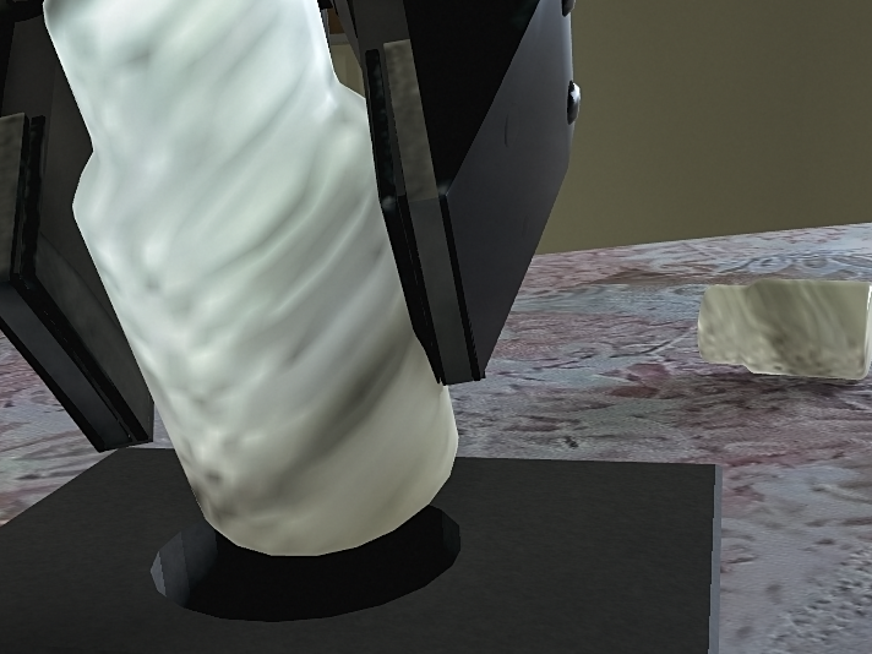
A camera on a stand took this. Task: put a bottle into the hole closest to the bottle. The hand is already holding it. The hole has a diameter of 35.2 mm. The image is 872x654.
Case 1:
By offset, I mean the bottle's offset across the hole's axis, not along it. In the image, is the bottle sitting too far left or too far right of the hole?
Right
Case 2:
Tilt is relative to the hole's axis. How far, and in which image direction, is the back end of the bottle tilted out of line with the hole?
10° to the left
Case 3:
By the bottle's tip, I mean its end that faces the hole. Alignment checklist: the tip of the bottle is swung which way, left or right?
right
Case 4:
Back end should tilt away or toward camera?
away
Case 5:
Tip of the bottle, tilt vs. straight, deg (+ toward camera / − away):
-18°
